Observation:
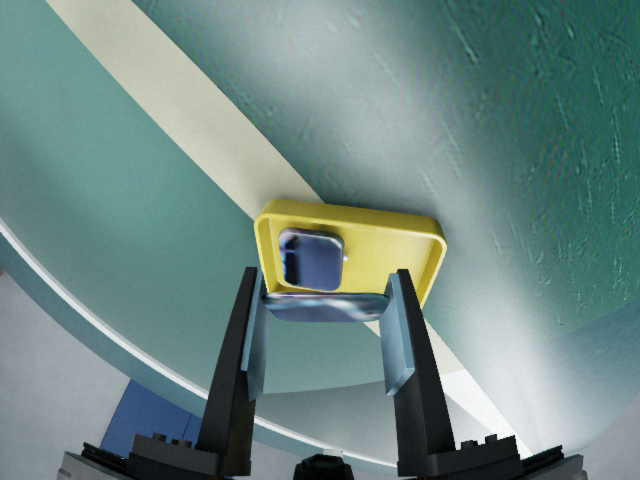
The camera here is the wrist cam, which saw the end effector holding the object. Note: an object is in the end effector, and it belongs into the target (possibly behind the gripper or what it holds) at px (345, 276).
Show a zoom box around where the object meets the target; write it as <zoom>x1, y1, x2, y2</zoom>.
<zoom>140, 50, 490, 400</zoom>
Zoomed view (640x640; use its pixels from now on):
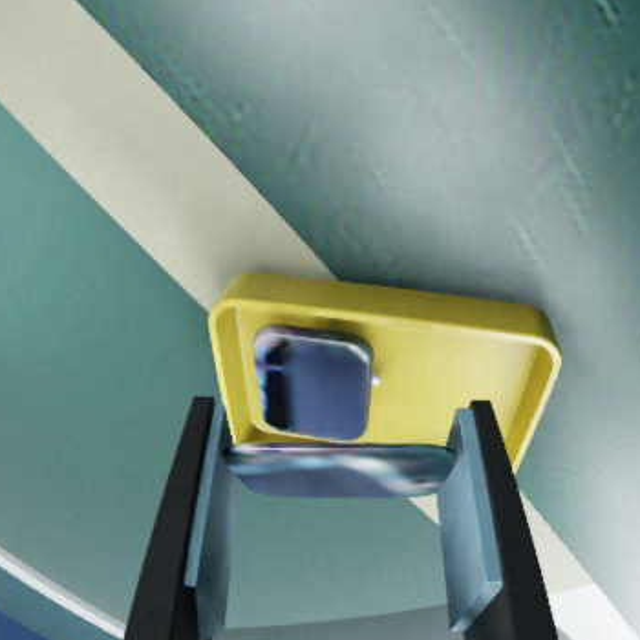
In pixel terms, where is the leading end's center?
x=341, y=469
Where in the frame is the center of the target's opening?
x=375, y=414
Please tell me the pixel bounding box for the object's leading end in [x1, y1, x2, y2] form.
[225, 439, 452, 490]
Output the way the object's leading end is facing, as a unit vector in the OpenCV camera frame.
[0.03, -0.87, 0.49]
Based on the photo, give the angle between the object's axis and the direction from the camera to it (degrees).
74 degrees
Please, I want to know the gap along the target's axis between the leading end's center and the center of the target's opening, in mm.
35.3 mm
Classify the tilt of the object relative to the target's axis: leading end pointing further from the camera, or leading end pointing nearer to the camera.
nearer
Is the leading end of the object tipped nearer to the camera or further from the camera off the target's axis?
nearer
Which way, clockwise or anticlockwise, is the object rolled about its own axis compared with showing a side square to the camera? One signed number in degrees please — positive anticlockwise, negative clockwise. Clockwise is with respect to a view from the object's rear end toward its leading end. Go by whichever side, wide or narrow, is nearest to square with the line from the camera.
4
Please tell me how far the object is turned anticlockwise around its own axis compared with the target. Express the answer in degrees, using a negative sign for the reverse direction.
3
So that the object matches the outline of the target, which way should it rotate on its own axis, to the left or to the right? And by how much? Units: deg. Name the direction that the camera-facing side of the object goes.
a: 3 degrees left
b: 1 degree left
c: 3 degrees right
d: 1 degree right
c
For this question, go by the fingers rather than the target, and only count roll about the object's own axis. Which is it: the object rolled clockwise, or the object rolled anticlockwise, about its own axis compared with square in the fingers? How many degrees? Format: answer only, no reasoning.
anticlockwise, 5 degrees
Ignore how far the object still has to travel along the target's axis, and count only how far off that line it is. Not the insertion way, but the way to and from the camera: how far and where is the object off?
19.9 mm too close to the camera
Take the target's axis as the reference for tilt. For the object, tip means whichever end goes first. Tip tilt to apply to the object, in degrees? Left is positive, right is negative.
-9°
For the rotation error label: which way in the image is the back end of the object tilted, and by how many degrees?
Right, 9°
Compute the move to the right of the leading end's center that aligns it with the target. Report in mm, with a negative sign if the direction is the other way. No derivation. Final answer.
5.7
